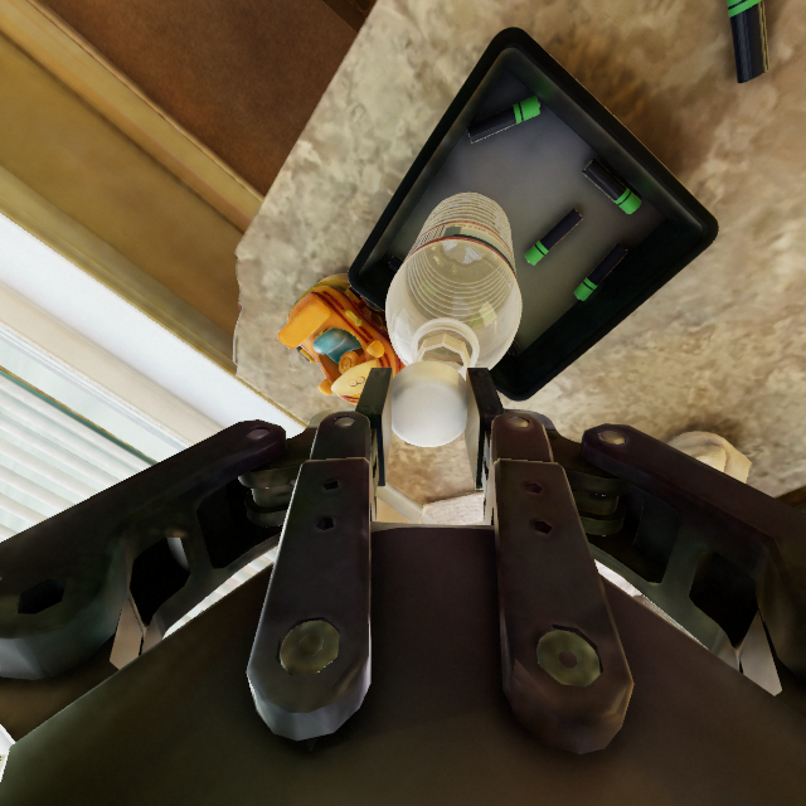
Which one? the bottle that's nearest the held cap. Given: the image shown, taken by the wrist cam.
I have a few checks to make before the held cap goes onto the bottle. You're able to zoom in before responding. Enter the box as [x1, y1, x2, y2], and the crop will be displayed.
[360, 290, 530, 460]
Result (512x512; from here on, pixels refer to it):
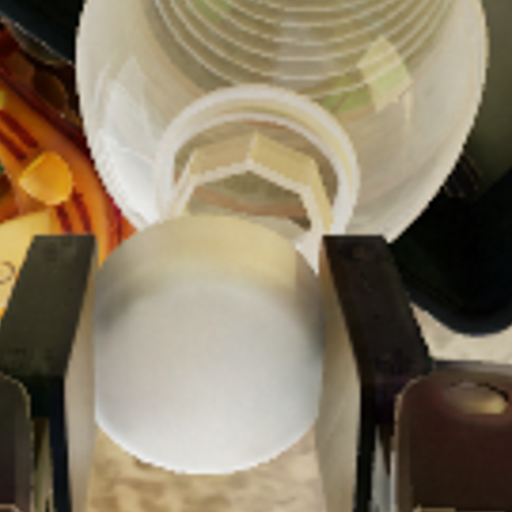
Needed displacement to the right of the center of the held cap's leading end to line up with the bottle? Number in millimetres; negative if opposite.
2.5
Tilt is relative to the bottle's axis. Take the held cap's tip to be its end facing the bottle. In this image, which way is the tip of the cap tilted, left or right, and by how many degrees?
Left, 7 degrees
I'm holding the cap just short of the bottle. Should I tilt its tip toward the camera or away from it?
Toward the camera.
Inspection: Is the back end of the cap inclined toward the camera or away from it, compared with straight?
The back end is inclined 5° toward the camera.
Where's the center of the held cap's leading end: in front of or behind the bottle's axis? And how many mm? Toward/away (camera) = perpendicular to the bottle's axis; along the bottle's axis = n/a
4.7 mm in front
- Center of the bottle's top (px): (244, 235)
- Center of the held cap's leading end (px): (204, 324)
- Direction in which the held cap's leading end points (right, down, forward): [0.04, -0.53, 0.85]
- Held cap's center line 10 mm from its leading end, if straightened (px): (192, 379)
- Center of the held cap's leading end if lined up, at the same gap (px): (220, 362)
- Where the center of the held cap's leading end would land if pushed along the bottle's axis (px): (231, 199)
